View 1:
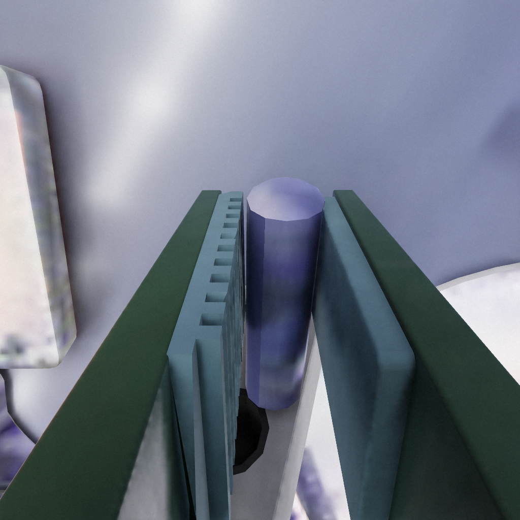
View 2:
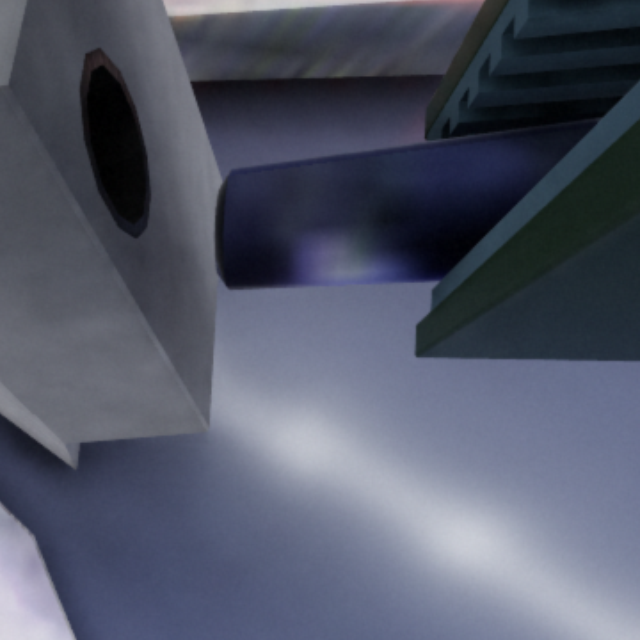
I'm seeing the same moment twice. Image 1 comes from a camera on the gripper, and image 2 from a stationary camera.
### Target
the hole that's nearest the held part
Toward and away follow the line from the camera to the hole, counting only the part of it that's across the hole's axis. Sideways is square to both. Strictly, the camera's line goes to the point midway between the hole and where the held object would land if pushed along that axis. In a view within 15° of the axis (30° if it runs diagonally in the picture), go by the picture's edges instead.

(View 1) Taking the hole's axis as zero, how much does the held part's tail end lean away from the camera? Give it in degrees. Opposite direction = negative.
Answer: +7
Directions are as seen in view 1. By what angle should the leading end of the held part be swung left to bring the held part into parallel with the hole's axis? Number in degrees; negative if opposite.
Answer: -8
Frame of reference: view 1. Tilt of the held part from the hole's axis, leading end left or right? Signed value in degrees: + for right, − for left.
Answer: -8
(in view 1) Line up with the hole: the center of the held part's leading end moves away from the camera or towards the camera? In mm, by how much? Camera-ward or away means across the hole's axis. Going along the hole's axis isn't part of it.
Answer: towards, 1 mm
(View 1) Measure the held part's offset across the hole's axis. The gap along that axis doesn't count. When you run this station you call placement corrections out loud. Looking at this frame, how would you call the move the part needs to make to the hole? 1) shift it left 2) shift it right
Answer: 1
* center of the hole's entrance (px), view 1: x=225, y=428
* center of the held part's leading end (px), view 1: x=273, y=388
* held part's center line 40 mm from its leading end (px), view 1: x=282, y=225
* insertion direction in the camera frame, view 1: [0.09, 0.74, 0.66]
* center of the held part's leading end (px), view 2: x=219, y=232
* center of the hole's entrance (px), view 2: x=119, y=148
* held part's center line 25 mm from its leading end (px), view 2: x=501, y=208
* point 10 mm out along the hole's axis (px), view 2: x=206, y=118
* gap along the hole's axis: 10 mm
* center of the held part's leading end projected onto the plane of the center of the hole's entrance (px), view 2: x=129, y=254
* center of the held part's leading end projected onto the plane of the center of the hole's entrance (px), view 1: x=277, y=413
